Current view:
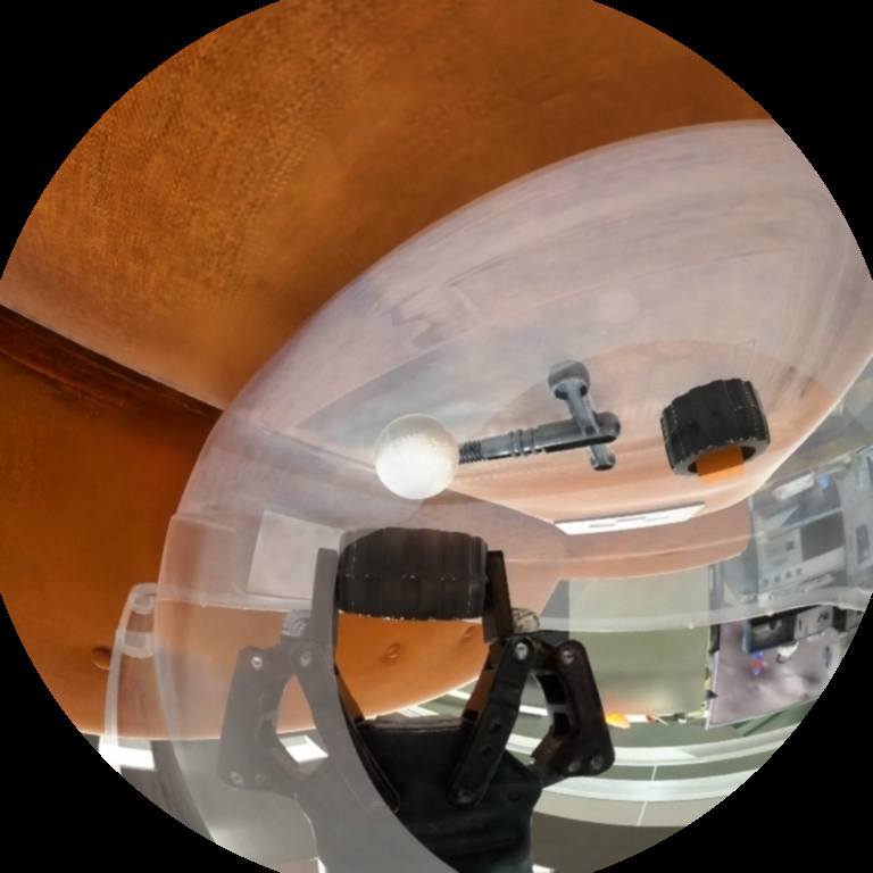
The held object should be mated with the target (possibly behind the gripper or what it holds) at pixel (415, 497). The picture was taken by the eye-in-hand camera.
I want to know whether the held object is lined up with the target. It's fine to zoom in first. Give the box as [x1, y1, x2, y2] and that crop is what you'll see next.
[300, 470, 500, 670]
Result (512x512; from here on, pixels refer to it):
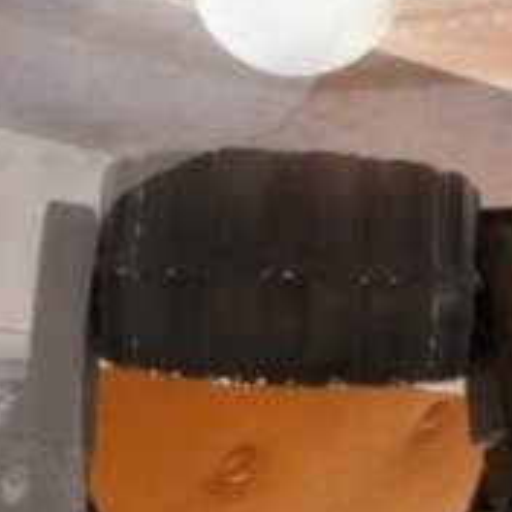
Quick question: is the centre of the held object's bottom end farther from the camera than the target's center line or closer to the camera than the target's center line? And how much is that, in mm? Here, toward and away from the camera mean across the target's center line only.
farther, 6.1 mm
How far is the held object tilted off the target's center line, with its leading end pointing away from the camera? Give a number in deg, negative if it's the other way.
5.4
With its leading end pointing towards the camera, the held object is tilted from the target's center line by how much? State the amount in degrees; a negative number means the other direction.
-5.4
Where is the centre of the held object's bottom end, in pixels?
(291, 186)
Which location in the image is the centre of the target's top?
(294, 71)
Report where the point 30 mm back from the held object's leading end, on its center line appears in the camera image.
(284, 367)
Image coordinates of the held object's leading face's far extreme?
(290, 212)
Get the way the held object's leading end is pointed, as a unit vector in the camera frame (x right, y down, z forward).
[0.02, -0.87, 0.49]
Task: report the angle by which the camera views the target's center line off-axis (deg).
77.4°
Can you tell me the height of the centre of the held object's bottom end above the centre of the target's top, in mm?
18.1 mm
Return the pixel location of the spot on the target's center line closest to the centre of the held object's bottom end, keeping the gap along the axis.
(291, 182)
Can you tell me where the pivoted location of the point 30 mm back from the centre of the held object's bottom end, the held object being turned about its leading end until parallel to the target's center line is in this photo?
(286, 365)
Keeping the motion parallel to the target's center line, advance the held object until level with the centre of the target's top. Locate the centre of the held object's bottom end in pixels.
(294, 79)
